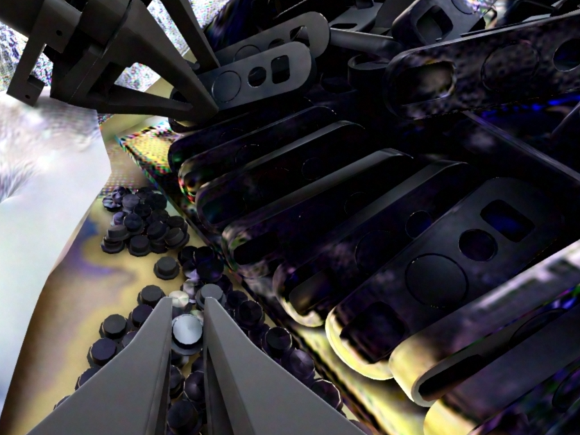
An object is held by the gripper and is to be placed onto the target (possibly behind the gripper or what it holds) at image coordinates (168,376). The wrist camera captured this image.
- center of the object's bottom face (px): [187, 335]
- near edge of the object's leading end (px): [185, 356]
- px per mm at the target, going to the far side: 2.7
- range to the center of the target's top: 14.3 cm
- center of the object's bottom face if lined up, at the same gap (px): [169, 340]
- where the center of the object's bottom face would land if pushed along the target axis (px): [183, 371]
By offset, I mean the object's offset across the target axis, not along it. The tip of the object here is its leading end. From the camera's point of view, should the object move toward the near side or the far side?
Toward the near side.
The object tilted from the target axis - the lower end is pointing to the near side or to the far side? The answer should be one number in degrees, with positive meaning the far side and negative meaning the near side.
12.7
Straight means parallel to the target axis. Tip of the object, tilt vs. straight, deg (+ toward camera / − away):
-12.7°
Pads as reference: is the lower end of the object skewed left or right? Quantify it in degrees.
0.5° left
